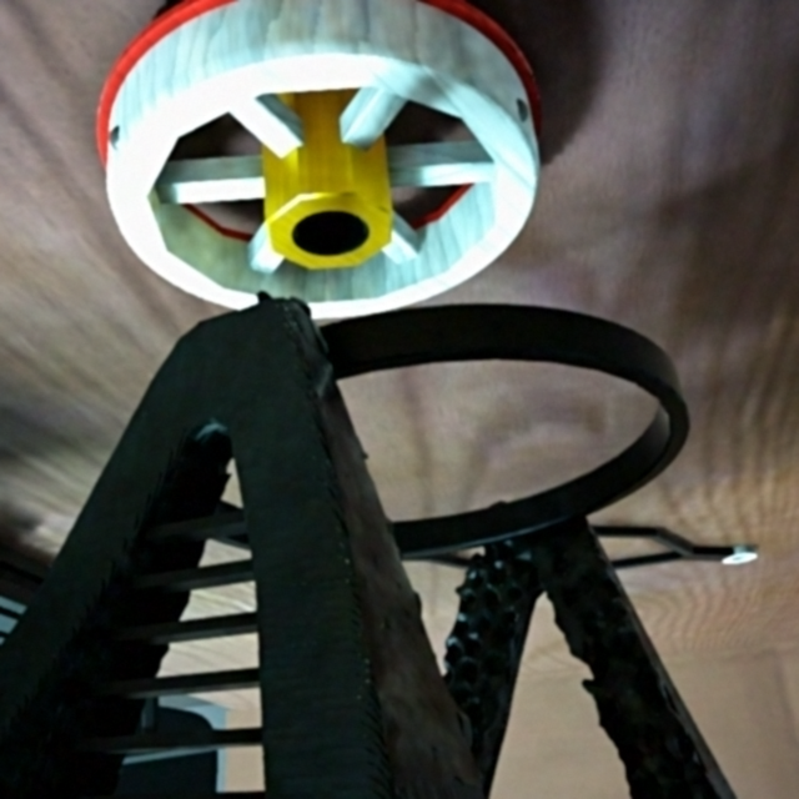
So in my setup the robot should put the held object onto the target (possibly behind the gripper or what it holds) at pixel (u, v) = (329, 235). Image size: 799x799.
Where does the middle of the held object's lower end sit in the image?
(420, 440)
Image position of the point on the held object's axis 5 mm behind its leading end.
(425, 473)
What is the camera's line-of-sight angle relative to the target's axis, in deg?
54.7
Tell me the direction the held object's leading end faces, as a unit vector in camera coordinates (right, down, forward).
[-0.11, -0.89, 0.44]
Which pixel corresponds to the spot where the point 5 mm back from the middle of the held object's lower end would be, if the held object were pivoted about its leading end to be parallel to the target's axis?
(424, 473)
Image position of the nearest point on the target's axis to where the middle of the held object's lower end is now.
(345, 440)
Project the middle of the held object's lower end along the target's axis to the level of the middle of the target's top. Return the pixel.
(398, 238)
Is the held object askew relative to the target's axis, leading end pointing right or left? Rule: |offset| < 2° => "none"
none
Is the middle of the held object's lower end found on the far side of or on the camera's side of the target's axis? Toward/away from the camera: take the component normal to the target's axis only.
Far side
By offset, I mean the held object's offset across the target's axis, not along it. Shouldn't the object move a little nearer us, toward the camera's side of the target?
Yes
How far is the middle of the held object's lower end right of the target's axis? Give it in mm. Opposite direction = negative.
10.5
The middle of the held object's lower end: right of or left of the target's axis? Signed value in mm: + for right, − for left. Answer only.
10.5
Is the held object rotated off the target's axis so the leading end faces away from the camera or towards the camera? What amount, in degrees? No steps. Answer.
1.0° away
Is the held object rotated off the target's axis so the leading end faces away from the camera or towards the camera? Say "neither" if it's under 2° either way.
neither
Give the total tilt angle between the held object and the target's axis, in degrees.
1.5
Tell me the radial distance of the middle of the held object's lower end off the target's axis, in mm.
10.8
